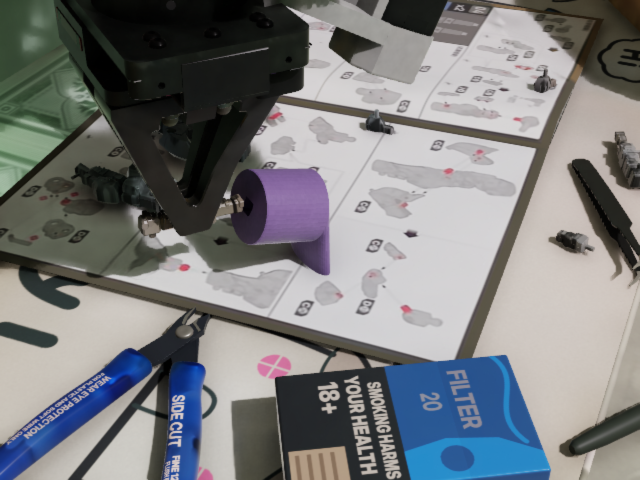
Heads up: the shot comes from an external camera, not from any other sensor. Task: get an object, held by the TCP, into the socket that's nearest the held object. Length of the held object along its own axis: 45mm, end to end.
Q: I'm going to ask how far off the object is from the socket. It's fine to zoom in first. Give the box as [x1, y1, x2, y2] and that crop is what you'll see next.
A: [190, 150, 290, 250]
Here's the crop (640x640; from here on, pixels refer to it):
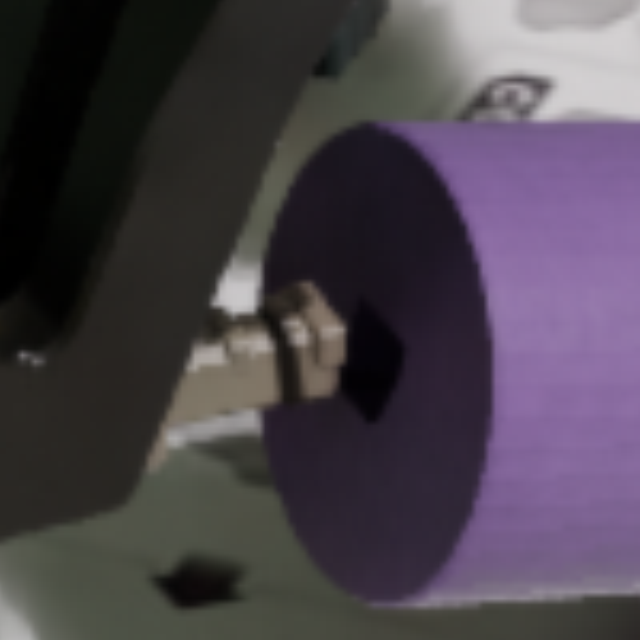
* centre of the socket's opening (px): [370, 365]
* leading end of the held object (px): [328, 342]
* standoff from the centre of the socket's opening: 2.1 mm
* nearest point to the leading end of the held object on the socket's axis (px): [343, 366]
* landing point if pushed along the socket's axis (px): [355, 341]
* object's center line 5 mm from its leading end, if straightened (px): [262, 345]
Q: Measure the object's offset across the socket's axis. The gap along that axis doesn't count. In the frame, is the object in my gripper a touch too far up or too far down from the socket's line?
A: up
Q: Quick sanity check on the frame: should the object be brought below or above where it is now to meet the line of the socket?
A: Below
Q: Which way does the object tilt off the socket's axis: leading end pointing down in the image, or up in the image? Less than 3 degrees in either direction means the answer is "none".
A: up
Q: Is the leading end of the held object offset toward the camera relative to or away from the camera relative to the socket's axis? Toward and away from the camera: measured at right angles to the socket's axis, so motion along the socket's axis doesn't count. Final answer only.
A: away
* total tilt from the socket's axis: 14 degrees
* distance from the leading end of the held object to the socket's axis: 2.5 mm
